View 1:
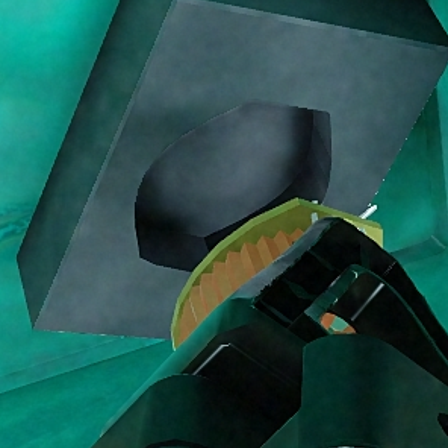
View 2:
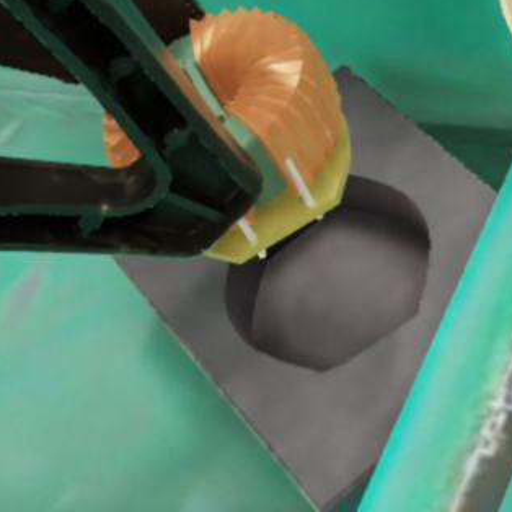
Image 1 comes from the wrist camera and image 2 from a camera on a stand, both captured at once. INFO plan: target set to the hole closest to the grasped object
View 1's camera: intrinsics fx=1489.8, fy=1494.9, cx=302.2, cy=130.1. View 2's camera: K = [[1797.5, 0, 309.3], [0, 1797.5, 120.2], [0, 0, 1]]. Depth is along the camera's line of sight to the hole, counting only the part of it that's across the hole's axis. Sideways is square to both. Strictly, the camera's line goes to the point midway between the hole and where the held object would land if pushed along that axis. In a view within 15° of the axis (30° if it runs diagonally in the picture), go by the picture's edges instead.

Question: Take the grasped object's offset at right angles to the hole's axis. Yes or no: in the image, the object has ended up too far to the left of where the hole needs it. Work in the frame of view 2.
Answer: Yes
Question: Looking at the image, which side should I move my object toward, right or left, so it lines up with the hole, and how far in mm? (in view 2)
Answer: Right, 1.3 mm
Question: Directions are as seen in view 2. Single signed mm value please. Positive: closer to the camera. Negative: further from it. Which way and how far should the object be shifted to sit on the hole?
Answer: 1.9
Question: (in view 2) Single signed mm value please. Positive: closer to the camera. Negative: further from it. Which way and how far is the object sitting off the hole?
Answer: -1.9
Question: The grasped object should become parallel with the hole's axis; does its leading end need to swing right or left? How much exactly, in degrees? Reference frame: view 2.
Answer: 0 deg
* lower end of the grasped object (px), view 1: (275, 287)
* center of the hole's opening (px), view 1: (234, 192)
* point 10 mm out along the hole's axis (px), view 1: (251, 236)
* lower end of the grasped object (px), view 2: (248, 160)
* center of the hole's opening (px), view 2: (325, 266)
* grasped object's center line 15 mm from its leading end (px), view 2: (200, 86)
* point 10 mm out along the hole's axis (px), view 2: (298, 223)
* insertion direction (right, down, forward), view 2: [0.38, 0.65, 0.66]
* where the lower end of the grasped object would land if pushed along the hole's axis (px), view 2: (312, 263)
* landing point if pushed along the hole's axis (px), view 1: (233, 182)
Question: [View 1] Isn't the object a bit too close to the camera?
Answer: Yes
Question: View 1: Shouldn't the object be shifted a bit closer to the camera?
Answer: No
